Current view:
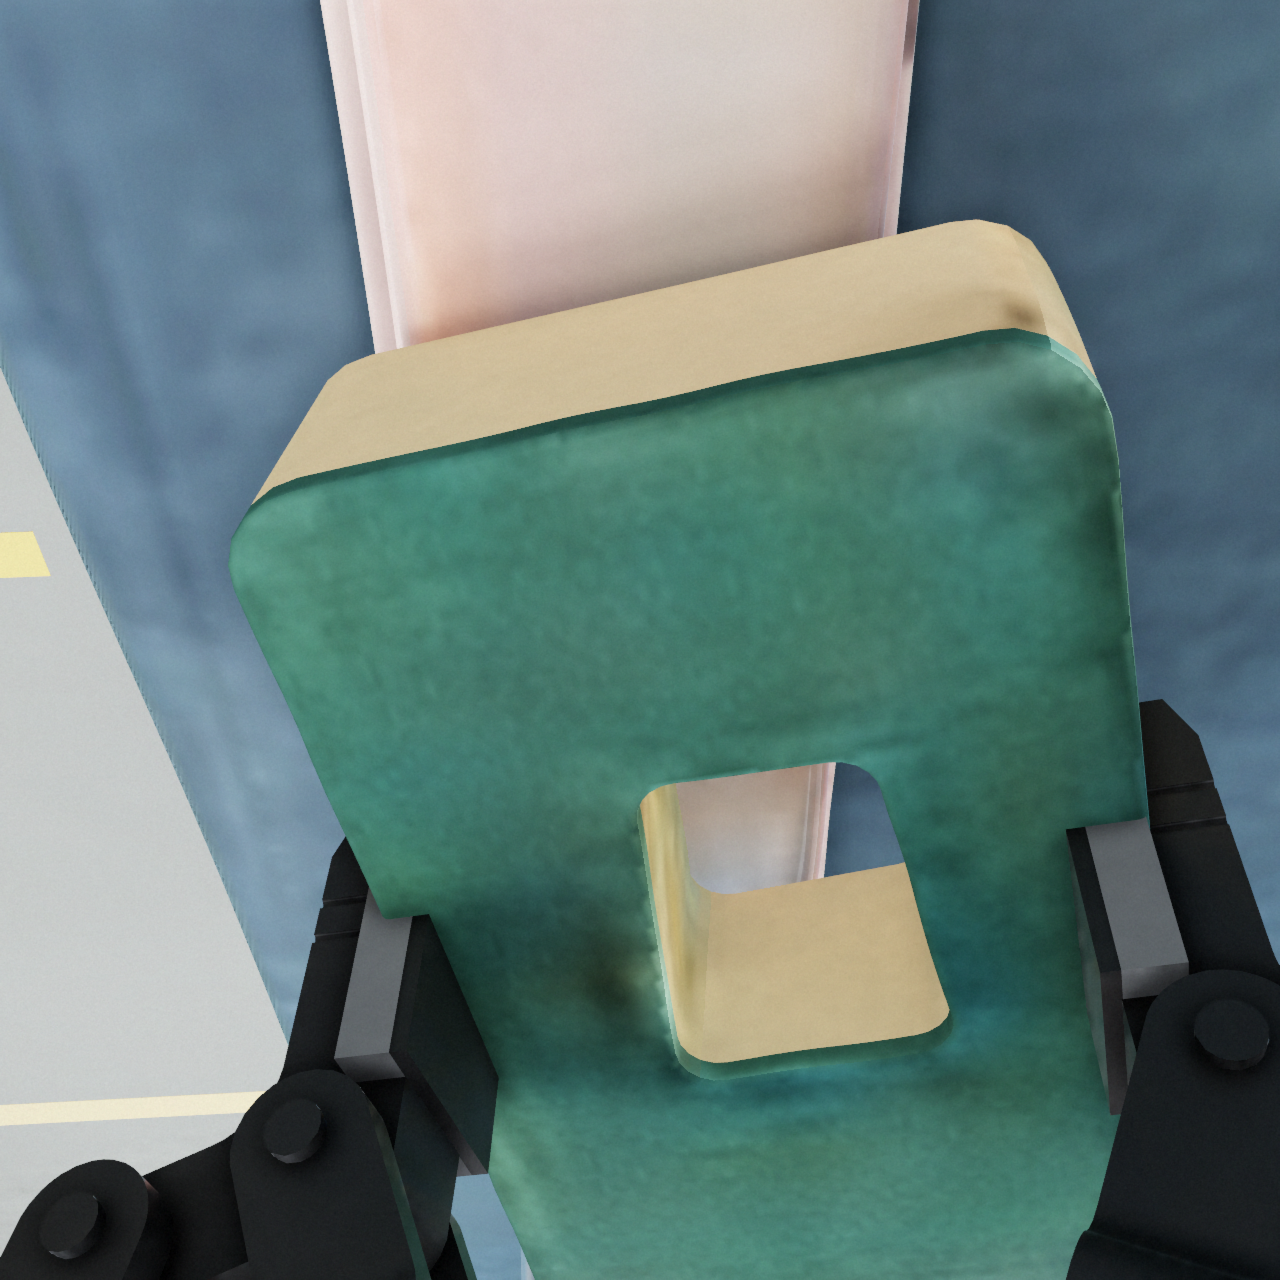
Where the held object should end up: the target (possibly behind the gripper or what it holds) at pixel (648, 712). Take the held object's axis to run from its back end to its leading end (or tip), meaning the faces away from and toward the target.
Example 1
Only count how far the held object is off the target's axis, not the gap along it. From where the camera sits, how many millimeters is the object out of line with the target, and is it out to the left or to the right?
12.1 mm, to the right

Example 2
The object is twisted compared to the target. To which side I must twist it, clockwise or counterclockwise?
Clockwise

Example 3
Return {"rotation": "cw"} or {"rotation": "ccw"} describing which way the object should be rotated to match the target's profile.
{"rotation": "cw"}

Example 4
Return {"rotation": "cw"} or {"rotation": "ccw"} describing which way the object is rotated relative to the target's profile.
{"rotation": "ccw"}

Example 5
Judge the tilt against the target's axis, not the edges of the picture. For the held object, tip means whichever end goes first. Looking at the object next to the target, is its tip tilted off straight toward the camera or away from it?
Its tip is tilted off away from the camera.

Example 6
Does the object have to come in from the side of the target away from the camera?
No

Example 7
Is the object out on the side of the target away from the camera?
No

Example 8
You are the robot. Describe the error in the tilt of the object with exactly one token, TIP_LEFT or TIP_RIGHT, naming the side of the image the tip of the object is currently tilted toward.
TIP_RIGHT

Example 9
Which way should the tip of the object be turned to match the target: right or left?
Left
